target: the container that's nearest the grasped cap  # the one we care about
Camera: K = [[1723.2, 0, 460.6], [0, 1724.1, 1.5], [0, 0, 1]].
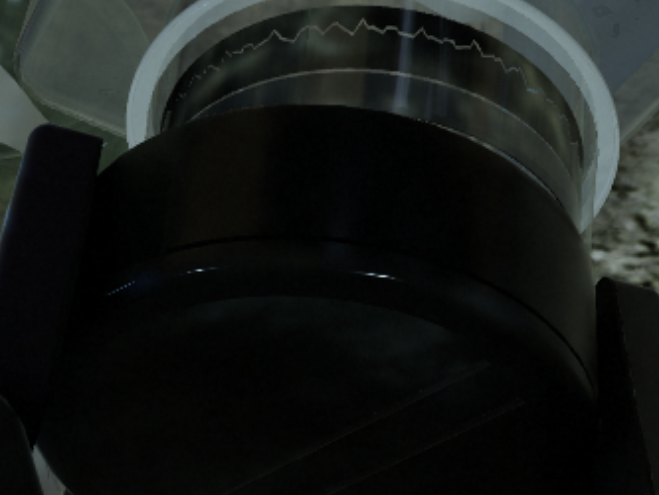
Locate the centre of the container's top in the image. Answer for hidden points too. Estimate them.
(362, 260)
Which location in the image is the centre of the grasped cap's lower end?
(329, 284)
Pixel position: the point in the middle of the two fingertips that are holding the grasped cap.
(333, 251)
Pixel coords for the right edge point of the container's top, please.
(589, 281)
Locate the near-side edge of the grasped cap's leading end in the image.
(346, 101)
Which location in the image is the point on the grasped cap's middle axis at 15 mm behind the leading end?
(315, 407)
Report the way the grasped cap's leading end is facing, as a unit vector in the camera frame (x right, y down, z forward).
[0.04, -0.68, 0.73]
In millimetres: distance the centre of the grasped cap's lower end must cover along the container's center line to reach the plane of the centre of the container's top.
5 mm
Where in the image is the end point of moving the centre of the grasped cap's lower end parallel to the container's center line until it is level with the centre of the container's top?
(334, 244)
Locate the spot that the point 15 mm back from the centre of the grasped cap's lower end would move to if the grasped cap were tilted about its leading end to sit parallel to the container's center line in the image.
(316, 407)
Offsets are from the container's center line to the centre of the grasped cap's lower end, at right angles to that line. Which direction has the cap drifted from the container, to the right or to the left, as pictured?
It has drifted to the left.
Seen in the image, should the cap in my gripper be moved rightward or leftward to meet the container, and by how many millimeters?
Rightward, 3 mm
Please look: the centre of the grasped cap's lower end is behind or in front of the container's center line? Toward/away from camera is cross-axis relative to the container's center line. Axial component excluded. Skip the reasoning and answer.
In front
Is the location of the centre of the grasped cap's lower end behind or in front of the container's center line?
In front
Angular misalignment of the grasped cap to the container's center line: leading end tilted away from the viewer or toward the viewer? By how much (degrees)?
Away, 0.1°
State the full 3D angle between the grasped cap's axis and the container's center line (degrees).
0.3°
